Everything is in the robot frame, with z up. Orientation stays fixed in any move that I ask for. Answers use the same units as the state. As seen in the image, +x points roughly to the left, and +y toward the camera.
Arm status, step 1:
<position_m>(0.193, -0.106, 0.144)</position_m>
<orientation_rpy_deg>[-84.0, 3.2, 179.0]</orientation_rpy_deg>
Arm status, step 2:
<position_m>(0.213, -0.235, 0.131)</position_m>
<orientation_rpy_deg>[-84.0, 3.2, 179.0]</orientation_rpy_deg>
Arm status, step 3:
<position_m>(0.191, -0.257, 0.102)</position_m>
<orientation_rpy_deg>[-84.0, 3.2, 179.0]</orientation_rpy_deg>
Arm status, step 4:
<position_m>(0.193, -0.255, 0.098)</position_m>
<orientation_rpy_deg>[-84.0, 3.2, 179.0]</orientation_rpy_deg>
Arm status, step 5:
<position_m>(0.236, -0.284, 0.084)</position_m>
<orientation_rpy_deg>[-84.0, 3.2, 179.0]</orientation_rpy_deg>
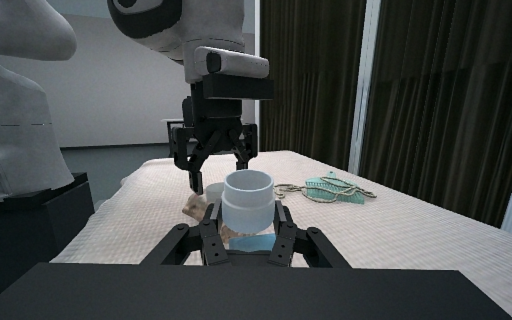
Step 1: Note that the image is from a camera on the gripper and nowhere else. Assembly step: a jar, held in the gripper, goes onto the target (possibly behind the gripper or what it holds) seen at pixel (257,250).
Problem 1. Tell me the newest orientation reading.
[-84.0, 3.2, 179.0]

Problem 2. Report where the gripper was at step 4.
(0.193, -0.255, 0.098)
